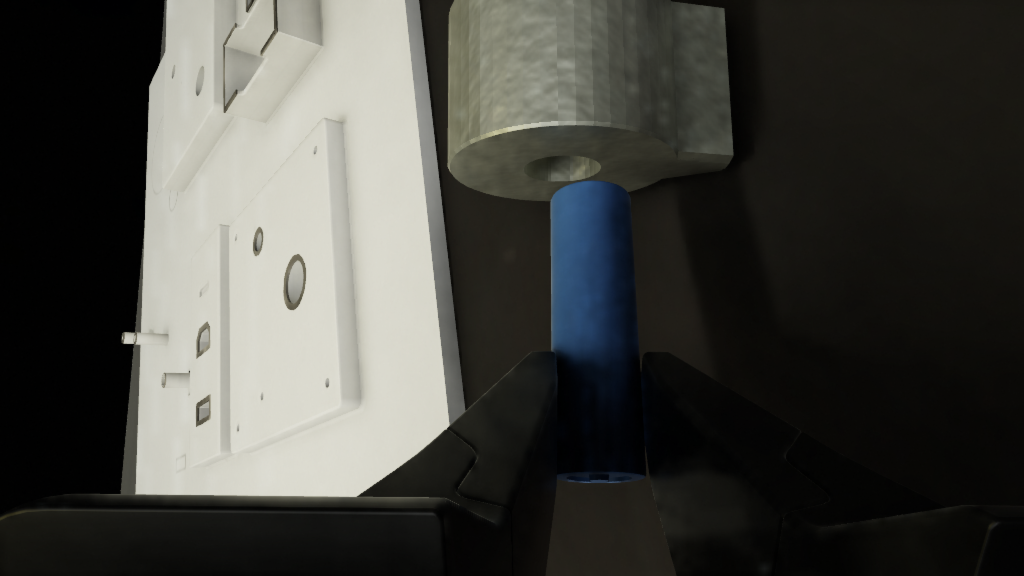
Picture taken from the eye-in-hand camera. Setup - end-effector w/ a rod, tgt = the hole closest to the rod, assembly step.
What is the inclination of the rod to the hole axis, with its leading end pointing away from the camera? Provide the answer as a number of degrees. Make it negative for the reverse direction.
13.0
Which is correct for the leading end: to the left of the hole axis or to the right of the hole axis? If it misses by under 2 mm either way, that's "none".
Right
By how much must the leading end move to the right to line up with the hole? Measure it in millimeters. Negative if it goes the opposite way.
-5.2
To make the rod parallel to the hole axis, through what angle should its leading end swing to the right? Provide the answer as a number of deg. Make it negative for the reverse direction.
0.0
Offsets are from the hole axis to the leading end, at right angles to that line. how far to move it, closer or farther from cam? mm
farther, 7.4 mm
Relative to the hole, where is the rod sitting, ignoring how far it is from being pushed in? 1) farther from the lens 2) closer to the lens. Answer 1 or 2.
2
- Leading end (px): (590, 196)
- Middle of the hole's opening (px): (562, 169)
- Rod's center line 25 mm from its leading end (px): (594, 325)
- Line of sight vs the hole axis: 71.1°
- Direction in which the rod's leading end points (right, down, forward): [0.01, -0.93, 0.37]
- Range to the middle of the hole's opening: 13.5 cm
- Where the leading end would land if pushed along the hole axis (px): (588, 155)
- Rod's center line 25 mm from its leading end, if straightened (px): (593, 332)
